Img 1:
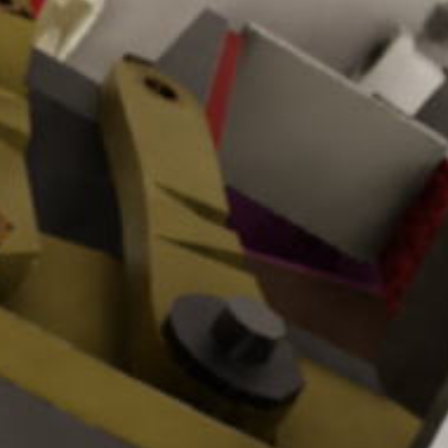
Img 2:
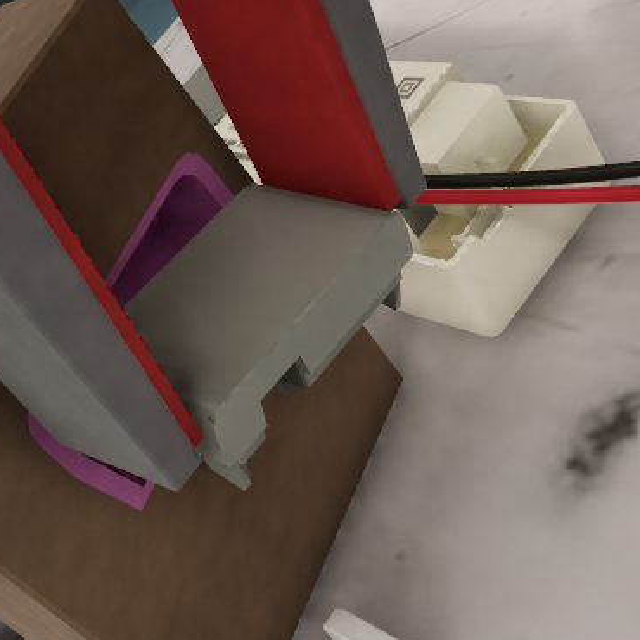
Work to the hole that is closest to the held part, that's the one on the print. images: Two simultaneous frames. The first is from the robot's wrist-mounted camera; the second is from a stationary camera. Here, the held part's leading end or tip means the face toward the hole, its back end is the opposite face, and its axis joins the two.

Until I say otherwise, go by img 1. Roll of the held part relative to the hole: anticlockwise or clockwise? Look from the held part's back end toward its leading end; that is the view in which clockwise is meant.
Clockwise
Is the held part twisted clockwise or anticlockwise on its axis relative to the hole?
Clockwise
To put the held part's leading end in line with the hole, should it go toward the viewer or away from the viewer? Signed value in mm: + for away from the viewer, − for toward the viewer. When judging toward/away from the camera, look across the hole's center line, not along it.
2.9
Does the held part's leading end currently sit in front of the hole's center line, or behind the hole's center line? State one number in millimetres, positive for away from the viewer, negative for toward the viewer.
-2.9
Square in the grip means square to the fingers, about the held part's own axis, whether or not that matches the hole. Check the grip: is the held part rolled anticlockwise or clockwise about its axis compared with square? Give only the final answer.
Clockwise
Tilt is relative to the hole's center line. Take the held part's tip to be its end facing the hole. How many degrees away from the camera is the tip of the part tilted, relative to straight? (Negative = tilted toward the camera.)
-12.8°
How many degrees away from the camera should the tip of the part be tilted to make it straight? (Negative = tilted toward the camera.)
12.8°
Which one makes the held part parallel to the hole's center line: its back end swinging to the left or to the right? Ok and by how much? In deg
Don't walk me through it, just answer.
Left, 7.2 deg
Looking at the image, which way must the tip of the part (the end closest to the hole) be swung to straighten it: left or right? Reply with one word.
right
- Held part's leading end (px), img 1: (274, 198)
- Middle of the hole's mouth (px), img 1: (265, 222)
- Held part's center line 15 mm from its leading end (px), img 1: (318, 126)
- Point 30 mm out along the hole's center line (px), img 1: (330, 80)
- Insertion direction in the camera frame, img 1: [-0.38, 0.83, 0.41]
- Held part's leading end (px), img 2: (187, 309)
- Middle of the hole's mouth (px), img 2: (162, 328)
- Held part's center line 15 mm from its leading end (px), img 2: (270, 335)
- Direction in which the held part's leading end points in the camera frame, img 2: [-0.73, -0.24, 0.64]
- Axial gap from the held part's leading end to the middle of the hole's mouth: 6.7 mm
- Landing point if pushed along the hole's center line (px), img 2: (154, 310)
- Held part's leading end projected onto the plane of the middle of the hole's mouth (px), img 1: (260, 228)
